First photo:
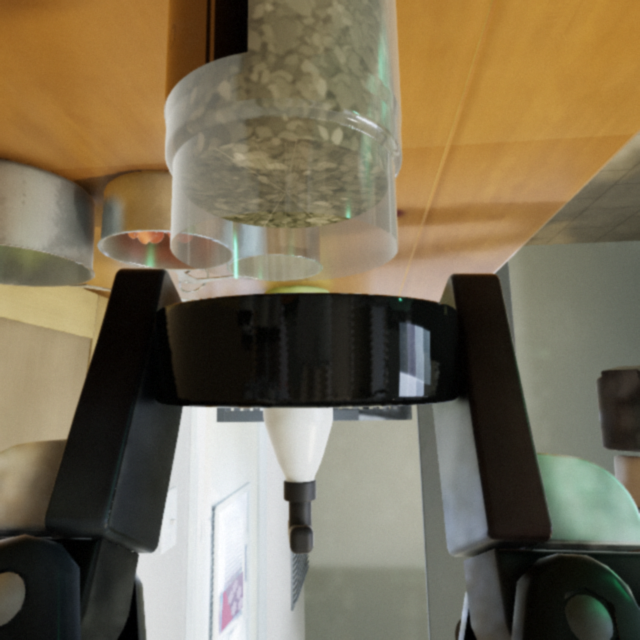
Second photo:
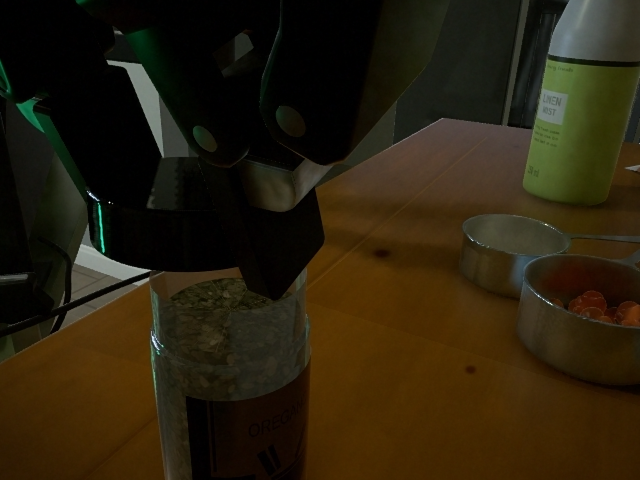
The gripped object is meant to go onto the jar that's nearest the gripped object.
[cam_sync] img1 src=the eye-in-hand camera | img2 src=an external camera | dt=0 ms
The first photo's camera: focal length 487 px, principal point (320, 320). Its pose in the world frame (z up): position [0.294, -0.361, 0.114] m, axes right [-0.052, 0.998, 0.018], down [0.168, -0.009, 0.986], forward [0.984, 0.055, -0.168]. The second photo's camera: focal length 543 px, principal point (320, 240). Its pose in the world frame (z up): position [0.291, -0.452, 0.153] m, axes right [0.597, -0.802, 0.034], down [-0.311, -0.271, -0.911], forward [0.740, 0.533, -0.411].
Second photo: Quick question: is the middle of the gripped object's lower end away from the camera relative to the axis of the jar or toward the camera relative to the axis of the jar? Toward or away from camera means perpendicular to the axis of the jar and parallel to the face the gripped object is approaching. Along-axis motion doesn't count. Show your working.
The second photo: leading end at (192, 231), jar at (231, 310)
The first photo: leading end at (307, 316), jar at (285, 192)
Let g be the gap along the axis, d the offset away from the second photo's camera, and s the offset to the right in the second photo
s ≈ -8.4 mm
In the second photo it looks 19.1 mm out along the axis: 0.85 g + 0.52 d + 0.02 s = 19.1
In the first photo it looks 3.3 mm across the axis (right is positive): 0.75 d - 0.66 s = 3.3
Solving: g = 24.5 mm, d = -3.0 mm
Answer: toward
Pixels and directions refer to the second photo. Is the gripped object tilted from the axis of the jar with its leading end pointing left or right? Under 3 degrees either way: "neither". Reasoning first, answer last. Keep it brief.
Leading end at (192, 231)
10 mm back along its center line: (192, 191)
If it were straight, that would be at (190, 191)
The difference has a component of 1.9 px right
At about 4.46 px/mm, that's 1.9 / 4.46 = 0.4 mm
Its back end leans asin(0.4 / 10) = 2° that way, so its leading end points left
Answer: neither
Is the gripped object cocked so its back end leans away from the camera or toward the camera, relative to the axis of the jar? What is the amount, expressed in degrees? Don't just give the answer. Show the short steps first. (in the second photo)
If it were straight, the gripped object would be seen about 67° from end-on
It's seen about 68° from end-on
Its back end leans 68 - 67 = 1° away from the camera, so its leading end points toward the camera
Answer: away, 1 degree
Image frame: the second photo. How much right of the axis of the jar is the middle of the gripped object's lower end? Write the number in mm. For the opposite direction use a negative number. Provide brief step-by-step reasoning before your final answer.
Leading end at (192, 231), jar at (231, 310)
Gap along the axis ≈ 24.4 mm
Pushed straight on, it lands at (198, 319)
Its miss has a component of 32.9 px left
Scale that way ≈ 3.93 px/mm
Offset = 32.9 / 3.93 = 8.4 mm
Answer: -8.4
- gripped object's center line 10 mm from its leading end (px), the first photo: (308, 381)
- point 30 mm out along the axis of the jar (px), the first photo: (286, 357)
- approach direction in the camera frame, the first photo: [-0.02, -0.99, 0.17]
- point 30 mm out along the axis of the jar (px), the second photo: (227, 203)
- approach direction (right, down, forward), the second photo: [-0.03, 0.91, 0.41]
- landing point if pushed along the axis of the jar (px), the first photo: (305, 171)
